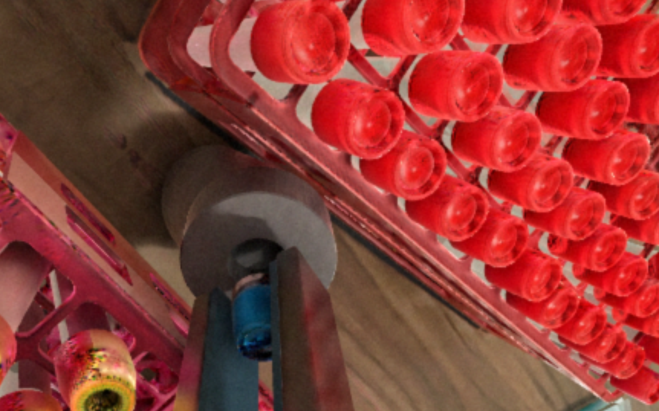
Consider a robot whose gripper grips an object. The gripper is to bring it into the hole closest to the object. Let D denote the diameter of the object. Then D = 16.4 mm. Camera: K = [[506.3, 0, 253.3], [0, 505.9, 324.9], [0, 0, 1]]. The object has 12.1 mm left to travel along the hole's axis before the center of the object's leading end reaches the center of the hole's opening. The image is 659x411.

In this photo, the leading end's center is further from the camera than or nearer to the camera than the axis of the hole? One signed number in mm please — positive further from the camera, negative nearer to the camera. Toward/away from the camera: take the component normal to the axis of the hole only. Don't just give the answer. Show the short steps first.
Leading end at (261, 295), hole at (258, 265)
Gap along the axis ≈ 12.1 mm
Pushed straight in, it lands at (260, 270)
Its miss has a component of 5.3 px further from the camera
Scale that way ≈ 2.82 px/mm
Offset = 5.3 / 2.82 = 1.9 mm
Answer: 1.9

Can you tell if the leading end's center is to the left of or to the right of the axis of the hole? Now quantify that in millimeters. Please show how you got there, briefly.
Leading end at (261, 295), hole at (258, 265)
Gap along the axis ≈ 12.1 mm
Pushed straight in, it lands at (260, 270)
Its miss has a component of 2.5 px to the right
Scale that way ≈ 3.4 px/mm
Offset = 2.5 / 3.4 = 0.7 mm
Answer: 0.7 mm right

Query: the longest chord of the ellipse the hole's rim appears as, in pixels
63

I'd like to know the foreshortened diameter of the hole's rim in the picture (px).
52

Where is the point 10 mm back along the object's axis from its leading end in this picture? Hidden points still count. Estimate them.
(262, 320)

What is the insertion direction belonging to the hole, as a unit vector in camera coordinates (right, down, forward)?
[0.00, -0.66, 0.75]

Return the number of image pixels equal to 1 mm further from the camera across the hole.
2.8

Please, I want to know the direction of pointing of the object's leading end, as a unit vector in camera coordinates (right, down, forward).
[-0.03, -0.69, 0.72]
